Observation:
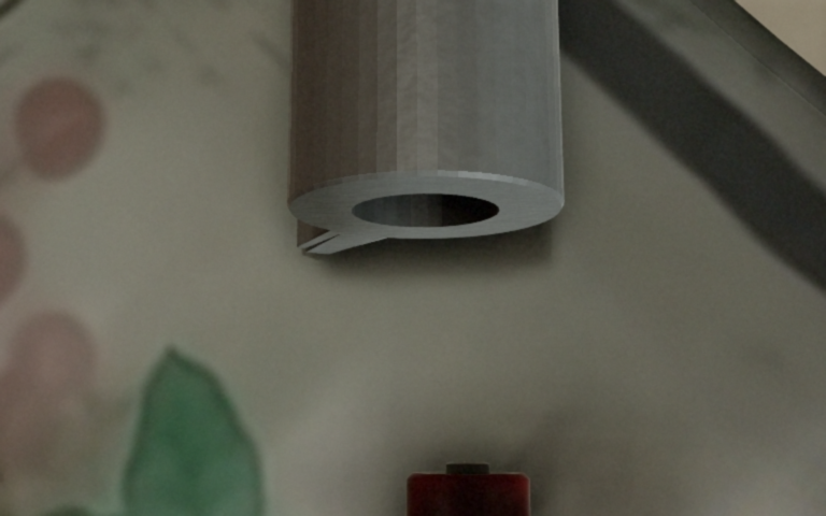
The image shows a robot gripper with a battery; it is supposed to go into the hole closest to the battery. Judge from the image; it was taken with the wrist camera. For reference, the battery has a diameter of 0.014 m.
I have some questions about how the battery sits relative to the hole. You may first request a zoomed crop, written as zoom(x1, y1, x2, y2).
zoom(150, 36, 630, 516)
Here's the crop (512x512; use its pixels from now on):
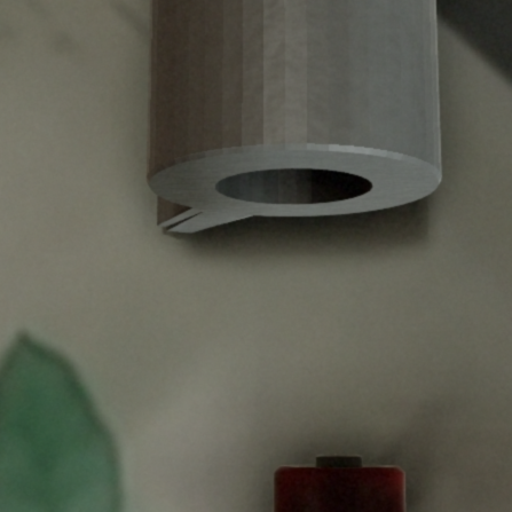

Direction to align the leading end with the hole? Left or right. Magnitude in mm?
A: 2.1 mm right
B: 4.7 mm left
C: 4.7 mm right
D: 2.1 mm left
B

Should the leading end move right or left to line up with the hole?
Left
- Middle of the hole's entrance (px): [293, 187]
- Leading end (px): [338, 454]
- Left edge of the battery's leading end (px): [276, 454]
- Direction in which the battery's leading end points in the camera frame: [0.00, -0.98, 0.18]
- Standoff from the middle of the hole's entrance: 29.9 mm
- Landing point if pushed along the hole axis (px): [335, 183]
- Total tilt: 0 degrees
